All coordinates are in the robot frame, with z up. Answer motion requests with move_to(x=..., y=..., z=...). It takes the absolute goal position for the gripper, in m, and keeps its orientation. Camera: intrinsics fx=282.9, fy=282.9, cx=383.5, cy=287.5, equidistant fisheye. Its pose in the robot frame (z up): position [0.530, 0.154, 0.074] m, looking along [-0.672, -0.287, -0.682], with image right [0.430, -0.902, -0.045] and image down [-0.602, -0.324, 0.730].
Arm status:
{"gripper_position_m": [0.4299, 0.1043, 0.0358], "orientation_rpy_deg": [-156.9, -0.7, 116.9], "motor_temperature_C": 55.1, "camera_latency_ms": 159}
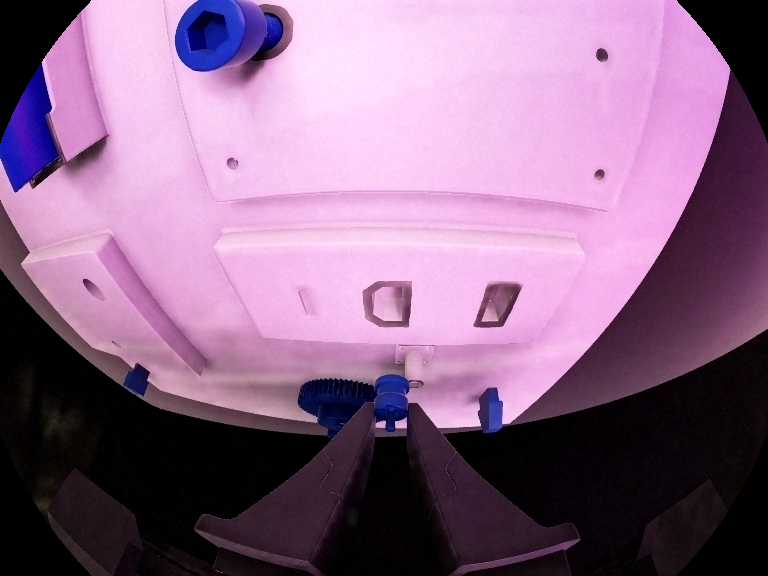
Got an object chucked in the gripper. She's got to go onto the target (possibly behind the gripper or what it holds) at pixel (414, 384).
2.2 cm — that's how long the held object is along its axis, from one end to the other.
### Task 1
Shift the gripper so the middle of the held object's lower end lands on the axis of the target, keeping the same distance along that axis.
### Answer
move_to(x=0.4292, y=0.0931, z=0.0358)
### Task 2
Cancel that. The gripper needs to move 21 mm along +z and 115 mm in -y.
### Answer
move_to(x=0.4299, y=-0.0107, z=0.0568)
